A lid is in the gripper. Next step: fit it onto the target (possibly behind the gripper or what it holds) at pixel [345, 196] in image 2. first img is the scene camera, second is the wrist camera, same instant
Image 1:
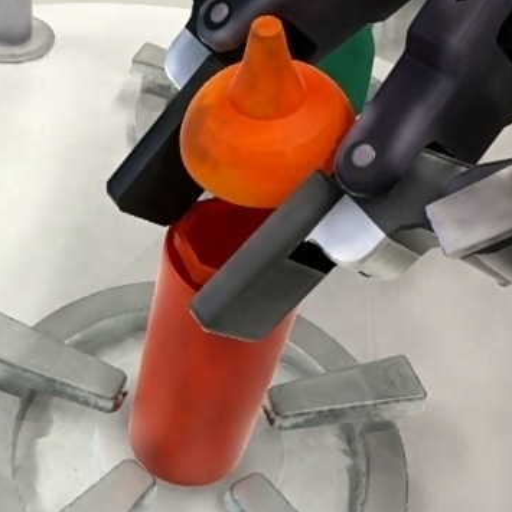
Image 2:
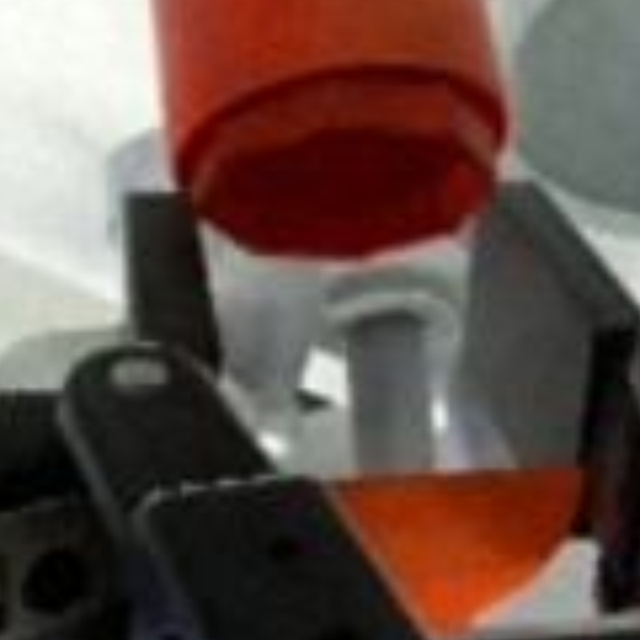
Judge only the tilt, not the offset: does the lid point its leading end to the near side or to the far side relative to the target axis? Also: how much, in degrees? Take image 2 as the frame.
near side, 15 degrees
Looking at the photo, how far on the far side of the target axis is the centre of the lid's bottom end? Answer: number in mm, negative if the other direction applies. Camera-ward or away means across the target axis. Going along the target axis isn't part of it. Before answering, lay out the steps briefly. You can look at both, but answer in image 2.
Image 2: leading end at (385, 478), target at (345, 196)
Image 1: leading end at (268, 139), target at (242, 236)
Let g be the gap along the axis, d the offset away from image 2's camera, and s the offset to the right in image 2
s ≈ 1.7 mm
In image 2 it looks 25.3 mm out along the axis: 0.88 g + 0.47 d = 25.3
In image 1 it looks 19.9 mm out along the axis: 0.74 g - 0.55 d - 0.4 s = 19.9
Solving: g = 28.4 mm, d = 0.7 mm
Final answer: 0.7
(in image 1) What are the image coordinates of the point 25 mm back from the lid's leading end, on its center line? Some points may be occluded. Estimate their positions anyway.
(263, 40)
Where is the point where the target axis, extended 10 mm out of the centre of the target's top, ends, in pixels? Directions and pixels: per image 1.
(249, 202)
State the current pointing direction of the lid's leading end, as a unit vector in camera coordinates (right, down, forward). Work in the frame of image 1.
[0.12, 0.59, 0.80]
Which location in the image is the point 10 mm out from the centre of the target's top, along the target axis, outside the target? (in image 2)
(353, 291)
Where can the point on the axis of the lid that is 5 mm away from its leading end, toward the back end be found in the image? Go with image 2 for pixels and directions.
(386, 534)
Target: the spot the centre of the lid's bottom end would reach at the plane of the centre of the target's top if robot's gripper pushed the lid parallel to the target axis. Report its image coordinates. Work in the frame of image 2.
(363, 198)
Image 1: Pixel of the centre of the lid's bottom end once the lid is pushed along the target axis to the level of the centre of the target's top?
(246, 241)
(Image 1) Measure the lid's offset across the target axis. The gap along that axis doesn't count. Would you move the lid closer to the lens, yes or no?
No
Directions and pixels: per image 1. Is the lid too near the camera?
Yes
